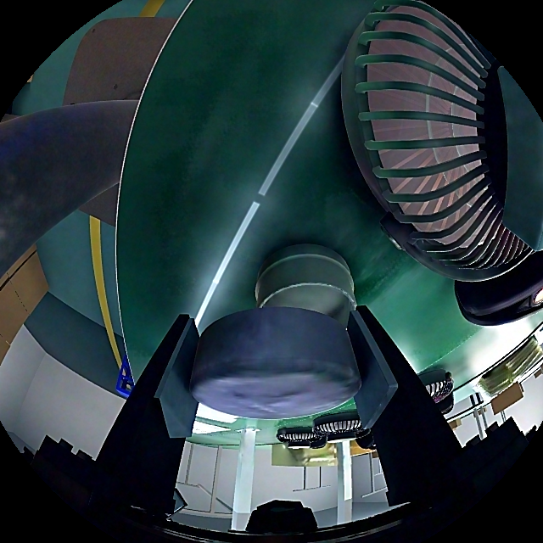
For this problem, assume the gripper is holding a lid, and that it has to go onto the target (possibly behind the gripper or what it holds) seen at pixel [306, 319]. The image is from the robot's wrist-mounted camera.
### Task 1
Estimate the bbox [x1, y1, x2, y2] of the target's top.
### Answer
[255, 281, 357, 345]

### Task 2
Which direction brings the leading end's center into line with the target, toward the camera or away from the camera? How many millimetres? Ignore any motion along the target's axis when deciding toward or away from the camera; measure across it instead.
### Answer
17.1 mm away

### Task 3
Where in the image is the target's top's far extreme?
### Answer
(305, 345)

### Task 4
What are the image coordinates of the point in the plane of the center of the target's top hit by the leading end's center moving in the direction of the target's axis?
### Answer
(277, 299)

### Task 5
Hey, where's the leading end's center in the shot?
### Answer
(274, 356)

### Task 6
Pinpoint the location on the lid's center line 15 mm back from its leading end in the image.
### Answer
(275, 390)

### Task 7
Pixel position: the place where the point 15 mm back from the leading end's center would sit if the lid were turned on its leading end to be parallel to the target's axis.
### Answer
(272, 390)

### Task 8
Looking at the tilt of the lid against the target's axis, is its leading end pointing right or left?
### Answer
Left

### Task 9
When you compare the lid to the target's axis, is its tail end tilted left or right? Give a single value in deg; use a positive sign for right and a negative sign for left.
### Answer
+4.3

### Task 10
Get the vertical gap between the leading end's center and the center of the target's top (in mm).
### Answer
32.6

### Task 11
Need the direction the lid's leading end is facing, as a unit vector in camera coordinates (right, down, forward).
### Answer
[-0.02, -0.62, 0.78]

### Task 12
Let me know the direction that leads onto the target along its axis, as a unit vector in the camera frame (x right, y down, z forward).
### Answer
[0.05, -0.64, 0.77]

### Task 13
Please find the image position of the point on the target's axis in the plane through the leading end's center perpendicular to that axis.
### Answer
(310, 372)
